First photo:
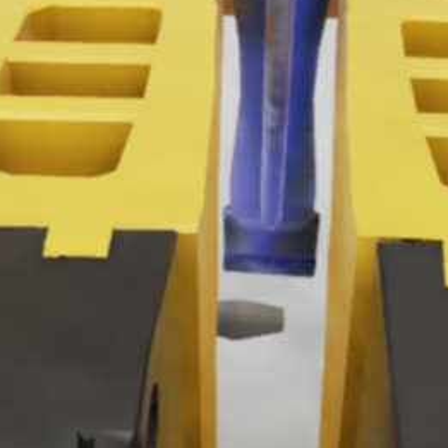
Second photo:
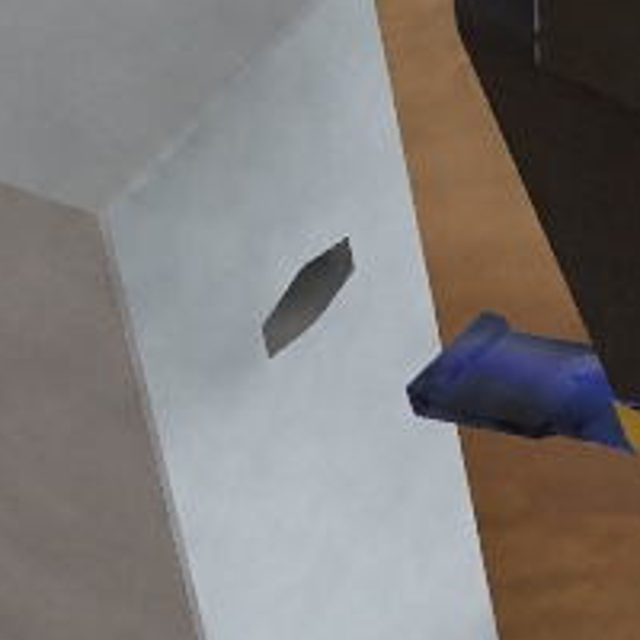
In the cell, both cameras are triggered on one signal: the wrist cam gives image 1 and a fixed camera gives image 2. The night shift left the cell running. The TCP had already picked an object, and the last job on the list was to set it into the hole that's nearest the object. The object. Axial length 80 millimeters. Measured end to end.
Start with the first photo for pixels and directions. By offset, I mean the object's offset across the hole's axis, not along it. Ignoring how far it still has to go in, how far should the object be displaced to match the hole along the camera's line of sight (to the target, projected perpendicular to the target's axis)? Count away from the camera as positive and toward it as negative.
+2.8 mm
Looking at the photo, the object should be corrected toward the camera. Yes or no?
No
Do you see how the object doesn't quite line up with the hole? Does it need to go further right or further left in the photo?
It needs to go further left.
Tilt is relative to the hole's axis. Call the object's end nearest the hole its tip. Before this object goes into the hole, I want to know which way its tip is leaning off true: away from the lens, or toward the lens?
Away from the lens
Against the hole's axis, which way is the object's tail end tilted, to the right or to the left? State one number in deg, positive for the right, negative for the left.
+1
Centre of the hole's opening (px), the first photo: (236, 319)
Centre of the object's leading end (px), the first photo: (269, 264)
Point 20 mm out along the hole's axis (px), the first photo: (235, 234)
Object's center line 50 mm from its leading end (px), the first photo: (279, 51)
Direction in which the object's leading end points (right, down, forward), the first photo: [0.00, 0.53, 0.85]
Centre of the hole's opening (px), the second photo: (308, 295)
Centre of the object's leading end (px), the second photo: (448, 362)
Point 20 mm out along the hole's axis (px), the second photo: (507, 362)
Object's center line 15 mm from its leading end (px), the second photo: (595, 394)
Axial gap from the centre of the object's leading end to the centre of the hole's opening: 17.6 mm
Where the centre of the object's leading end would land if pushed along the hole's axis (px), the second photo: (273, 302)
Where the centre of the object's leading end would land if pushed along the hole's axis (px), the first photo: (268, 338)
